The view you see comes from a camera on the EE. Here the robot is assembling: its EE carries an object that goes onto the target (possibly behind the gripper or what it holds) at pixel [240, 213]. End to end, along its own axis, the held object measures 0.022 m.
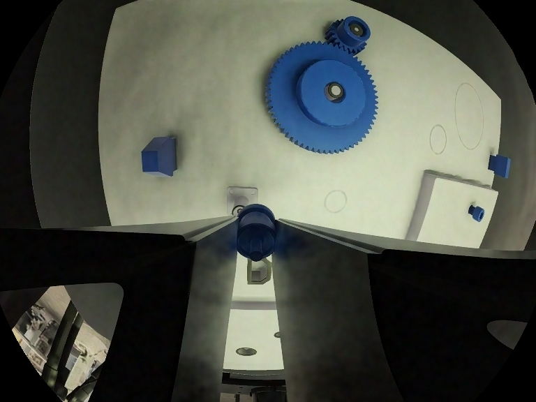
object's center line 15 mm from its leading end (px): (256, 242)
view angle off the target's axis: 24 deg
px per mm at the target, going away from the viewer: 1.8
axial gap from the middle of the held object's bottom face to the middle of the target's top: 24.2 mm
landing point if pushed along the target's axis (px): (255, 199)
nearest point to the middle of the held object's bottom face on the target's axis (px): (235, 237)
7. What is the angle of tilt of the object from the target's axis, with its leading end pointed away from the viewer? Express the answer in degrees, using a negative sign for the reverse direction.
0
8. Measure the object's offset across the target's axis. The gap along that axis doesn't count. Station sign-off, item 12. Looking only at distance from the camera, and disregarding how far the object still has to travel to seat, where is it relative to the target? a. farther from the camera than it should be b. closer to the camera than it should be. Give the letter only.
b
